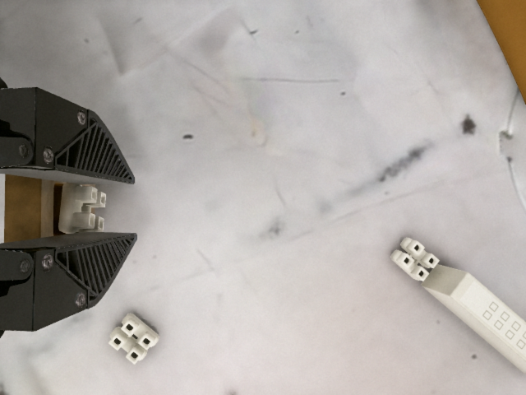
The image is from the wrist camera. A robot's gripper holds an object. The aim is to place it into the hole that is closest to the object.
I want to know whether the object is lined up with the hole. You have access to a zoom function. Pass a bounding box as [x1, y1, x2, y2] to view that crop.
[30, 150, 130, 250]
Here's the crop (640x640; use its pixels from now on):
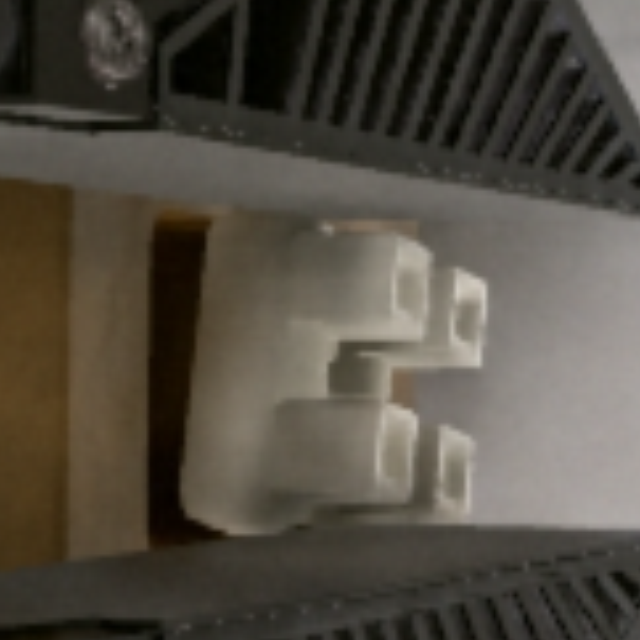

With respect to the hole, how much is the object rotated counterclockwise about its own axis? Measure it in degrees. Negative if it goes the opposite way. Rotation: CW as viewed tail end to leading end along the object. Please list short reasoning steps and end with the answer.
Across its leading end, its midline runs from (225, 535) to (257, 235)
Matched to the hole, that would run from (240, 536) to (242, 231)
So it's rolled about 12° clockwise
So: -12

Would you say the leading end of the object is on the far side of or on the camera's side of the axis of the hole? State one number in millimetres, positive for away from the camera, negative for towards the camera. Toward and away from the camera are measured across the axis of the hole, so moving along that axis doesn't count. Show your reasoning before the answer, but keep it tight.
Leading end at (241, 383), hole at (202, 385)
Gap along the axis ≈ 3.8 mm
Pushed straight in, it lands at (186, 383)
Its miss has a component of 15.9 px towards the camera
Scale that way ≈ 5.14 px/mm
Offset = 15.9 / 5.14 = 3.1 mm
So: -3.1

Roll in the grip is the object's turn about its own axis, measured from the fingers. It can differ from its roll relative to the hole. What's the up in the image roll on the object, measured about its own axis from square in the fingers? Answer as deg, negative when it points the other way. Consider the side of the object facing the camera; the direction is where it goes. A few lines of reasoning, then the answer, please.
Across its leading end, its midline runs from (225, 535) to (257, 235)
Square in the fingers, that would run from (240, 536) to (242, 231)
So it's rolled about 11° up in the image
So: +11

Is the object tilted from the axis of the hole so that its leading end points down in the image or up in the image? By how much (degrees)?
0°

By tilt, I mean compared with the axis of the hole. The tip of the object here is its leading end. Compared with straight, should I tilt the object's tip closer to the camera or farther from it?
Closer to the camera.

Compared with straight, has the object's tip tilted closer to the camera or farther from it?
Farther from the camera.

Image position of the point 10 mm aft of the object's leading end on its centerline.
(378, 382)

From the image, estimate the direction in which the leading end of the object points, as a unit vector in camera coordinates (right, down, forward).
[-1.00, 0.01, 0.02]

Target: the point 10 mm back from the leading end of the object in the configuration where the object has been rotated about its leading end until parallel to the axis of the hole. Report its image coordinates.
(385, 384)

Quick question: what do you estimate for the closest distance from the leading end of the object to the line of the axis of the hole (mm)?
3.1 mm
